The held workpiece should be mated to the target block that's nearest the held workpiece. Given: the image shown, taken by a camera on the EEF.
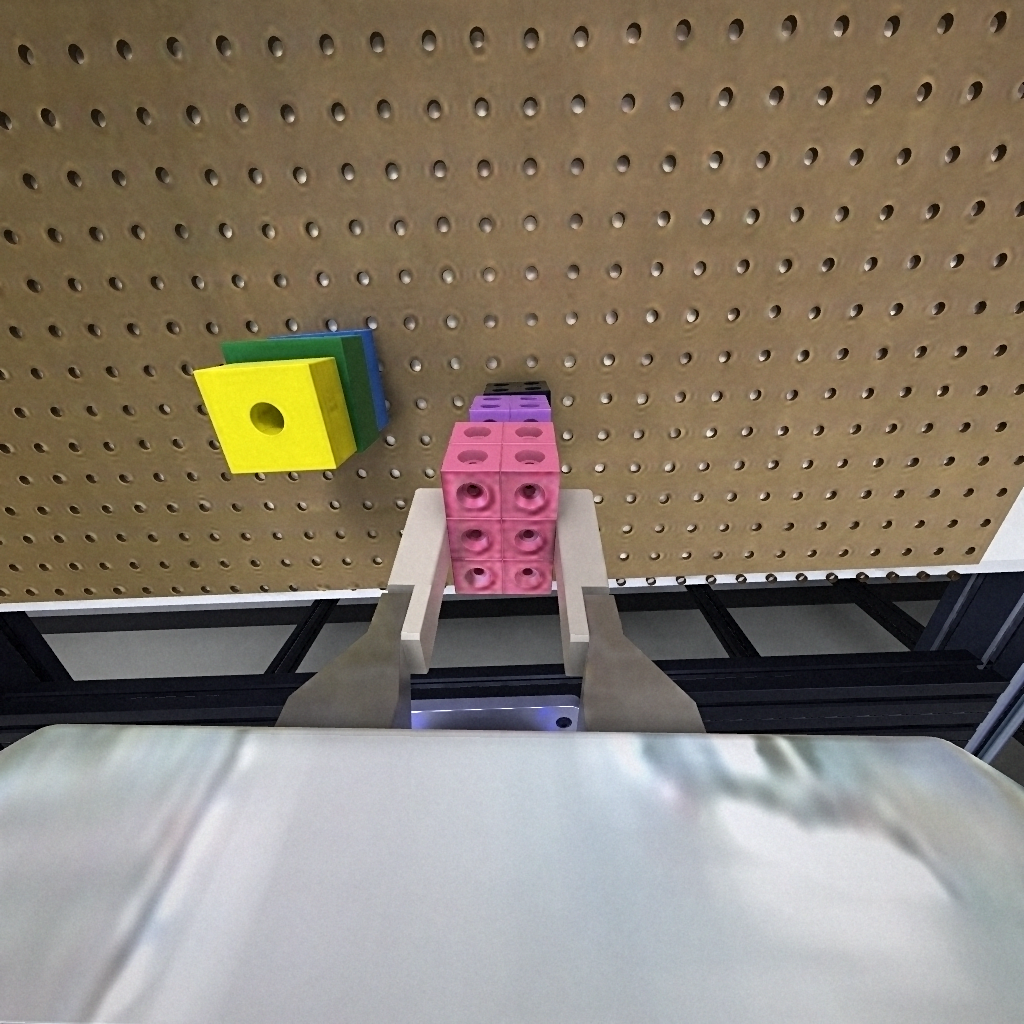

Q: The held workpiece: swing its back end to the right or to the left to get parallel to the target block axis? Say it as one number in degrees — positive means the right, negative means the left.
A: 0.4
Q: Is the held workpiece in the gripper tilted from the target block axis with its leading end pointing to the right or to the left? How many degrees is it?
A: right, 0.4°
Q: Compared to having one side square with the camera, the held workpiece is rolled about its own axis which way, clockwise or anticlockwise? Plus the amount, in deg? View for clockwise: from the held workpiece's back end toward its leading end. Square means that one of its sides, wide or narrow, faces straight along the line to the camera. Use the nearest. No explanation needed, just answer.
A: anticlockwise, 3.6°
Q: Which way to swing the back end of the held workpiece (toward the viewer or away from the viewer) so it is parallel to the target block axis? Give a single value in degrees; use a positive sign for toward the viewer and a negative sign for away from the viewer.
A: 10.3
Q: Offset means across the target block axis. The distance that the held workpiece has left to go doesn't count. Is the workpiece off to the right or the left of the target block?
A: It's off to the left.
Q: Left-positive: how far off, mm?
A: 3 mm
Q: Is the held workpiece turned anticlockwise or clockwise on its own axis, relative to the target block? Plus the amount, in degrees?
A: clockwise, 0.6°
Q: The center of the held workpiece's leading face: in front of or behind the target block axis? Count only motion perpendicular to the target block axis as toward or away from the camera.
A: in front
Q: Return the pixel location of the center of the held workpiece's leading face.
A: [505, 483]
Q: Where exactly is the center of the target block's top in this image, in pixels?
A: [510, 466]
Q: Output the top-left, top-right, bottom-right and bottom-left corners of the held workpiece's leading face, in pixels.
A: [455, 421], [552, 421], [546, 534], [465, 534]
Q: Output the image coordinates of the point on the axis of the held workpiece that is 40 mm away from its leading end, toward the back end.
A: [501, 539]
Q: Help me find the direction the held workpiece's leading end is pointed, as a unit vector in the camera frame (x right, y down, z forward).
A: [0.02, -0.59, 0.81]
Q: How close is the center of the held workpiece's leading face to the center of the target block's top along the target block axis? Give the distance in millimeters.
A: 31 mm
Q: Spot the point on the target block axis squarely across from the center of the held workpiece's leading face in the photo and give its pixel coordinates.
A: [510, 488]
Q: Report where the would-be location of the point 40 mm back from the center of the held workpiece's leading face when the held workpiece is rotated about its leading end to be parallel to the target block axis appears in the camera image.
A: [503, 523]
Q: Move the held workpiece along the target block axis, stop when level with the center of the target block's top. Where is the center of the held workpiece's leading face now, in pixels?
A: [506, 461]
